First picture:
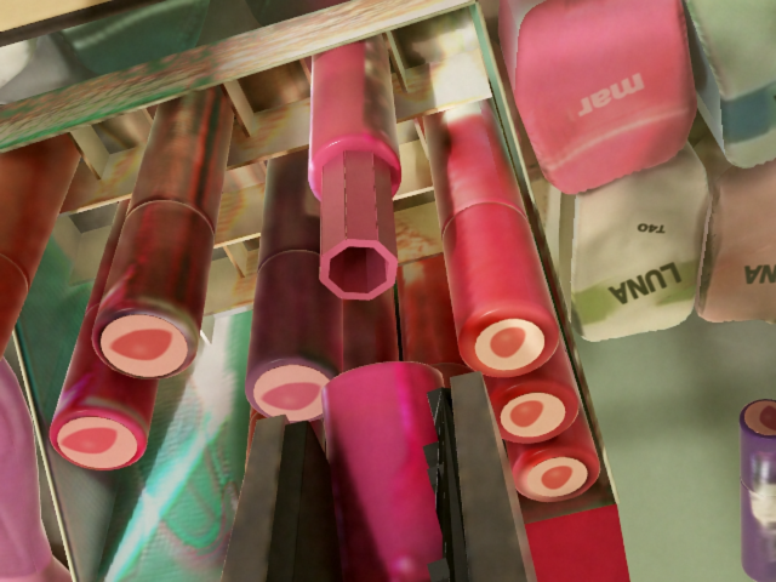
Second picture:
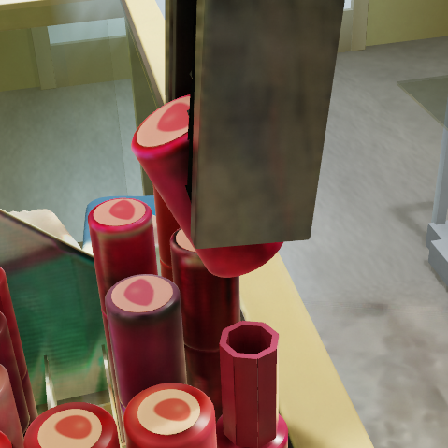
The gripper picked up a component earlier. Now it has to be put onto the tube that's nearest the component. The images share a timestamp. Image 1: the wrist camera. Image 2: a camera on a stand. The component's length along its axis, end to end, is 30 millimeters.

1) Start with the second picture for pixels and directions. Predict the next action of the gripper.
Tilt the component's tail end 23° right and 5° farther from the camera, pivoting on its leading end. Shift the component 0.26 cm farther from the camera. Then slide it straight on.
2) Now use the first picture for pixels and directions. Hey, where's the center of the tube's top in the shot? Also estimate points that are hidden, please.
(358,270)
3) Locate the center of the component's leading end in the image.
(381,384)
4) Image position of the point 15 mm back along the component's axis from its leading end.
(397,491)
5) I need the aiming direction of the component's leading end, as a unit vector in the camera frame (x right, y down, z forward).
[-0.14, -0.88, 0.45]
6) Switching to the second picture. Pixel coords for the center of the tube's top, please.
(249,338)
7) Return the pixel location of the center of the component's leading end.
(245,246)
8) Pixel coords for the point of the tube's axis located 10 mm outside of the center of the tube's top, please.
(248,301)
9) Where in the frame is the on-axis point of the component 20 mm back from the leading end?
(198,166)
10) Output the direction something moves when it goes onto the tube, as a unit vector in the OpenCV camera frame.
[0.06, 0.83, 0.56]
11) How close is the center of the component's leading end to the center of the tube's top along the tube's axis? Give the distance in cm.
2.50 cm
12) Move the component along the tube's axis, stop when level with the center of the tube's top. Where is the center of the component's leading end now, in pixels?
(247,347)
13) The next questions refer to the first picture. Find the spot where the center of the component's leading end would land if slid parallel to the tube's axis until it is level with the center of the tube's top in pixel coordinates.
(374,271)
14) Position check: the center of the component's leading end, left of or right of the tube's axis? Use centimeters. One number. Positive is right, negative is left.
0.26
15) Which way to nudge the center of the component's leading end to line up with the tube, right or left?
Left
